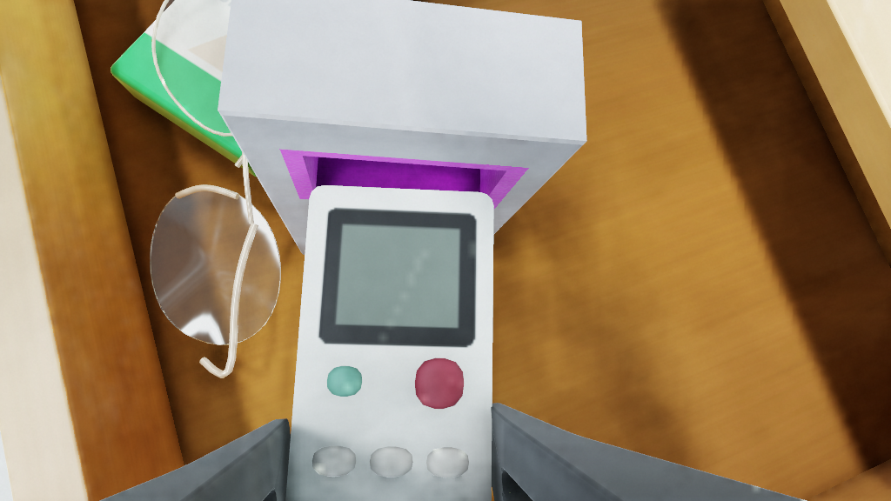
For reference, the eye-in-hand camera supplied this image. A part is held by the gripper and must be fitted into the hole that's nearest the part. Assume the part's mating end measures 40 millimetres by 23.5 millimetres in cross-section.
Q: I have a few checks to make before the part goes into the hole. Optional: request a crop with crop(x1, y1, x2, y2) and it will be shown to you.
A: crop(230, 41, 690, 501)
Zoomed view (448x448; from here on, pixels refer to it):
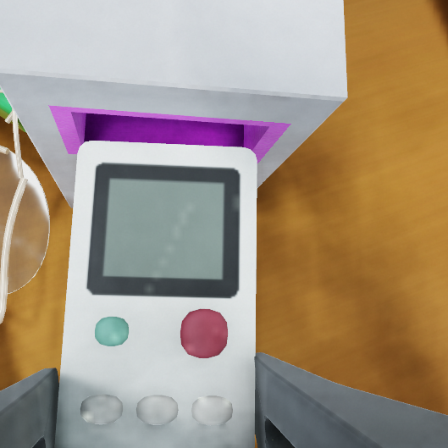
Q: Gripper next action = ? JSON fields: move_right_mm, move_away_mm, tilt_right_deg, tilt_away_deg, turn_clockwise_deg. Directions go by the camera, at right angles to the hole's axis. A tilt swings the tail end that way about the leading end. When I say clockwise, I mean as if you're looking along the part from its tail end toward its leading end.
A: {"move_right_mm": -0.3, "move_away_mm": 0.2, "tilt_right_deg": 0, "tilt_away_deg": 0, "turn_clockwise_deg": 5}
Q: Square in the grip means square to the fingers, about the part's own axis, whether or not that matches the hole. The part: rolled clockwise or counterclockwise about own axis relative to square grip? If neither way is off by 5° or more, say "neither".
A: neither
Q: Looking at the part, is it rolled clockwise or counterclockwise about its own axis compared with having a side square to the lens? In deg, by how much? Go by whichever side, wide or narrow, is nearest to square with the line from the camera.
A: counterclockwise, 1°
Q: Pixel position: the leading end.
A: (169, 159)
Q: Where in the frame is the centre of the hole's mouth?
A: (168, 140)
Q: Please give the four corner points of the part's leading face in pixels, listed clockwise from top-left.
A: (80, 140), (255, 147), (241, 176), (96, 170)
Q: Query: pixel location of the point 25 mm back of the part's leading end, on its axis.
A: (165, 260)
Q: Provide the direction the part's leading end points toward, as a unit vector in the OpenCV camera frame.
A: [0.02, -0.98, 0.22]
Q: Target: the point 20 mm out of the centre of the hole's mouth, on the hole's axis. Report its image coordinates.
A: (165, 218)
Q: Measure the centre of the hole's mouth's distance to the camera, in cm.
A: 12.7 cm
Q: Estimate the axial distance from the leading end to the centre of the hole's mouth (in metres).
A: 0.0052 m
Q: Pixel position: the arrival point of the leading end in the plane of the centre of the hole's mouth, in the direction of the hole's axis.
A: (170, 140)
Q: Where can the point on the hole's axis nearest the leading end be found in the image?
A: (168, 160)
